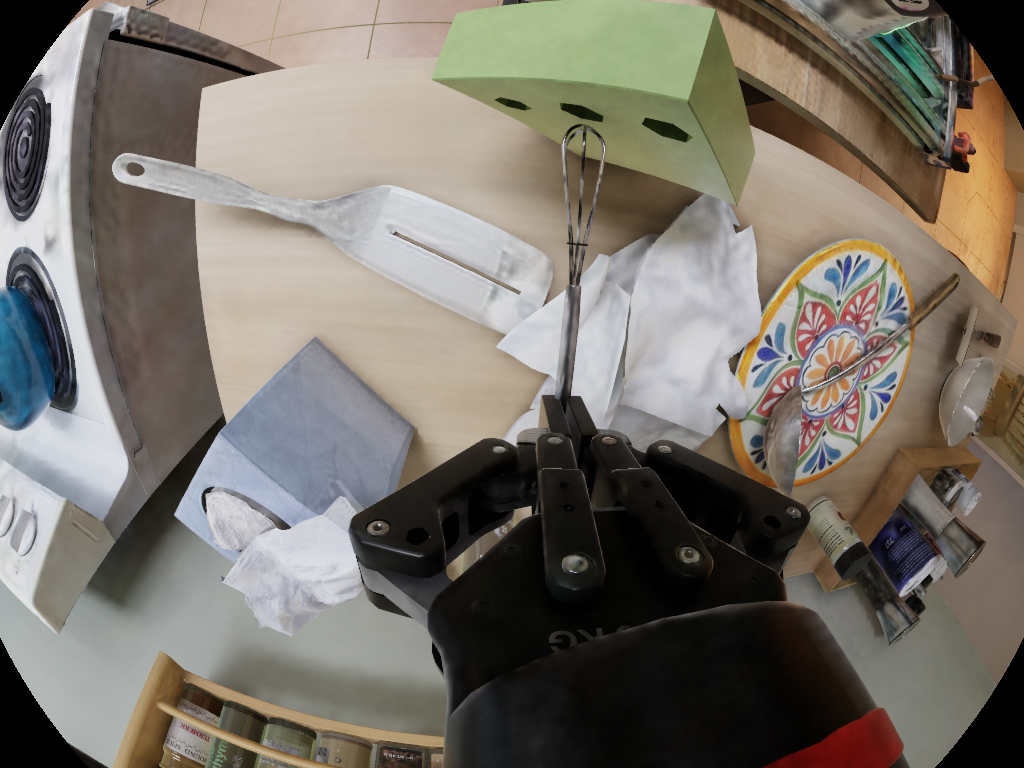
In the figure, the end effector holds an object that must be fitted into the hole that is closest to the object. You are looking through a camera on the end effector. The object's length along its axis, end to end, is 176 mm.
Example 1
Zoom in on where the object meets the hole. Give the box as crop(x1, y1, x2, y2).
crop(400, 70, 660, 330)
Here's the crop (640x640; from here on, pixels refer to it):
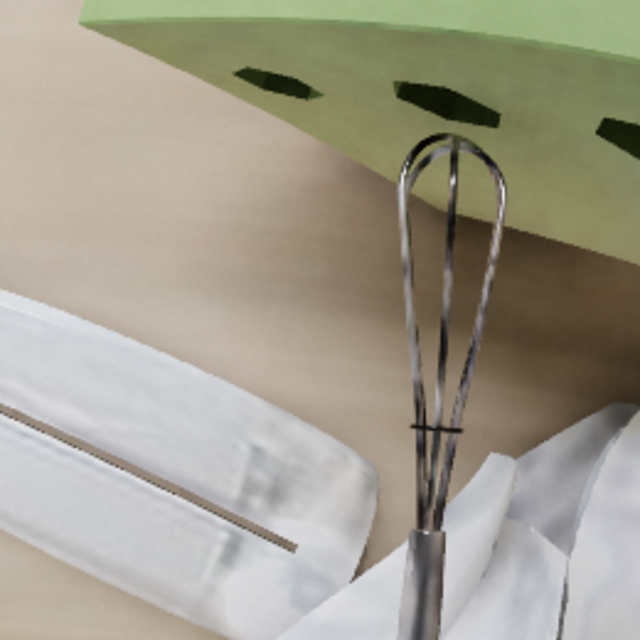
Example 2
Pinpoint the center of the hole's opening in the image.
(447, 104)
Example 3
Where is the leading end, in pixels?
(455, 134)
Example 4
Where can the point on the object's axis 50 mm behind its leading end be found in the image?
(435, 441)
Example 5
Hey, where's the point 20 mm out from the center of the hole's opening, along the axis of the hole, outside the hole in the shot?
(409, 215)
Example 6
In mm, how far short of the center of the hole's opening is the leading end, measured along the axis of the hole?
4.9 mm
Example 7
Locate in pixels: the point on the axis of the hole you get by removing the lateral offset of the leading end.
(437, 131)
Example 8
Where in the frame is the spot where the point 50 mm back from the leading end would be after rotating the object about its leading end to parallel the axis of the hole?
(357, 423)
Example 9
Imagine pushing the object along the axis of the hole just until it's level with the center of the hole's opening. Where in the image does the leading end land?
(465, 107)
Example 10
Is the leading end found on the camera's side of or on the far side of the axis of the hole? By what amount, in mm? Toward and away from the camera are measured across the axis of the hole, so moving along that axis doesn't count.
camera's side, 2.1 mm
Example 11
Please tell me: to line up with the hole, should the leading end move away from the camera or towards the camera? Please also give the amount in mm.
away, 2.1 mm
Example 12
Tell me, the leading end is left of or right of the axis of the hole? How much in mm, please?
right, 2.8 mm
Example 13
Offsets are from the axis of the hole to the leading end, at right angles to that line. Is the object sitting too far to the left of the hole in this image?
No
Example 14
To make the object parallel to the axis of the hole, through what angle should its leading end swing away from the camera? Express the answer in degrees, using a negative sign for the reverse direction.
-4
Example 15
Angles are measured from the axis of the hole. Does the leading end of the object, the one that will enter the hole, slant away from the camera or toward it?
away
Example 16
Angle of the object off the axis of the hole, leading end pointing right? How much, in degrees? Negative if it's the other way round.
-14
